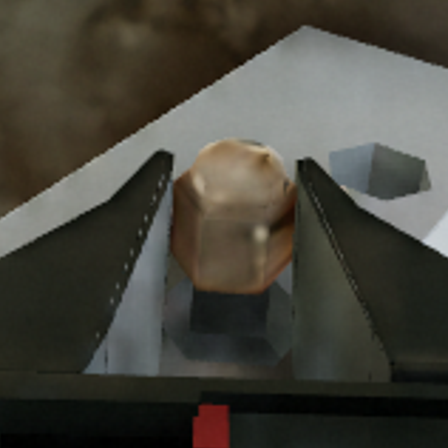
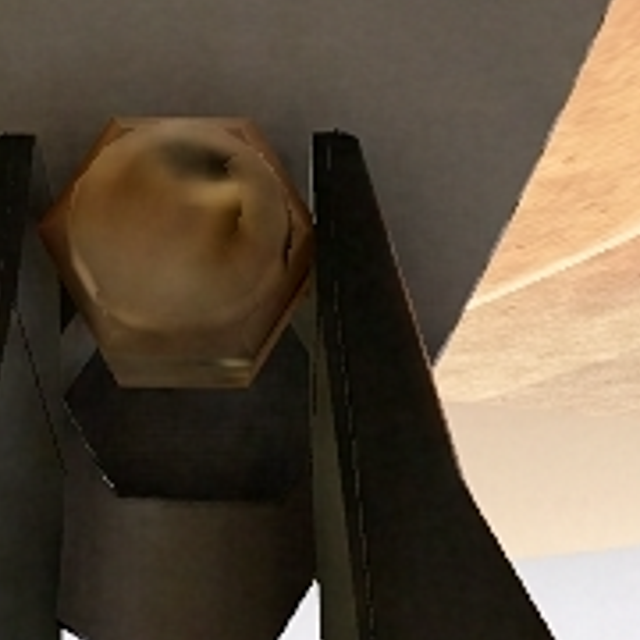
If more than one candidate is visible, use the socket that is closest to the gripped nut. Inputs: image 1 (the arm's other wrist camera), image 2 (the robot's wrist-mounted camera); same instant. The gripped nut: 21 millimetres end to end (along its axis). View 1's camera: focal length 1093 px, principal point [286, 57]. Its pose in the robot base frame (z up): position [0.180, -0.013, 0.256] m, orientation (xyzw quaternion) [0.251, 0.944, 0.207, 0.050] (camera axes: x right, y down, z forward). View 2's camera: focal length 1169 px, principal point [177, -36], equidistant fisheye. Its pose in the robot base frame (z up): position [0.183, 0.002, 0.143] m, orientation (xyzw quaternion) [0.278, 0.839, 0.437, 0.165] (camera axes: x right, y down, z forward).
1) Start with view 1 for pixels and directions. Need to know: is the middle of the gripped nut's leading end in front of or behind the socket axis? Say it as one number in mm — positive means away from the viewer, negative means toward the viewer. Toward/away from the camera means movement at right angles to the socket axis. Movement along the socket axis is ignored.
5.2
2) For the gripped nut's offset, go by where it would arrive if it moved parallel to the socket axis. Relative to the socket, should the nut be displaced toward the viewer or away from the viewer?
Toward the viewer
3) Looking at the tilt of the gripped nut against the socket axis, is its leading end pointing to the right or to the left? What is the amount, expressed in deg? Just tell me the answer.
0 deg
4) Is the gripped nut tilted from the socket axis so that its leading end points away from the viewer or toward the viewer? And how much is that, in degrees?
5 deg away
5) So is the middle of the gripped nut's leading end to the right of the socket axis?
no
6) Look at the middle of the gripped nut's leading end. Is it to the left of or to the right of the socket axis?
left
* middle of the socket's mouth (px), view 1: [231, 315]
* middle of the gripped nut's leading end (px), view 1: [230, 260]
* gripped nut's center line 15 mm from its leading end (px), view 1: [237, 182]
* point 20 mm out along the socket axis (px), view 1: [241, 205]
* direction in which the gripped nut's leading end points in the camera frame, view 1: [-0.10, 0.86, 0.49]
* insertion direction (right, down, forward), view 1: [-0.10, 0.91, 0.41]
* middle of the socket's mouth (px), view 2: [198, 369]
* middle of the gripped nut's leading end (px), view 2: [186, 285]
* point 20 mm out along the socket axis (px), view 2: [189, 294]
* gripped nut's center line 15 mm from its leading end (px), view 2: [178, 232]
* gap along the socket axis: 6.5 mm
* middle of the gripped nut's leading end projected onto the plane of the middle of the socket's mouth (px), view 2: [189, 309]
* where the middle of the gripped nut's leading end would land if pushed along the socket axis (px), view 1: [227, 294]
